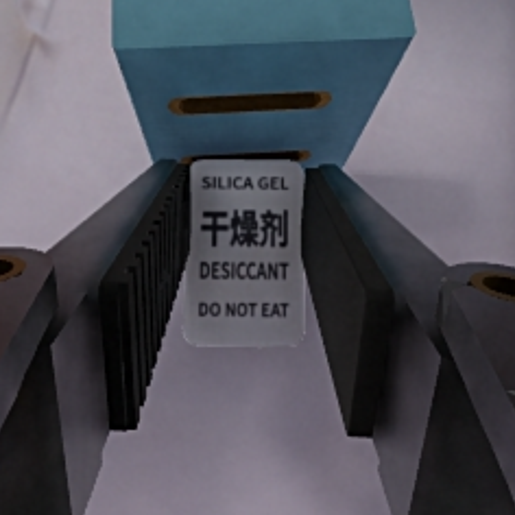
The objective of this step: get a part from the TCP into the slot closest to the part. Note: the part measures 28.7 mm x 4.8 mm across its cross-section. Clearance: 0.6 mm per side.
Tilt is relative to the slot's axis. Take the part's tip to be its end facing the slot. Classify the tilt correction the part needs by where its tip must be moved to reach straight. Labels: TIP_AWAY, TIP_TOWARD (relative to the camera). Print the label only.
TIP_AWAY
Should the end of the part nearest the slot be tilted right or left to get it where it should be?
left
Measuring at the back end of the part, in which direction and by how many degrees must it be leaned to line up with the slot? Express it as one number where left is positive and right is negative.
-5°
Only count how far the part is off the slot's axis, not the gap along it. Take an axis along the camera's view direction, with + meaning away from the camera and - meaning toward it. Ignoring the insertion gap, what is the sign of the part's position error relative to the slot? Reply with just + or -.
-
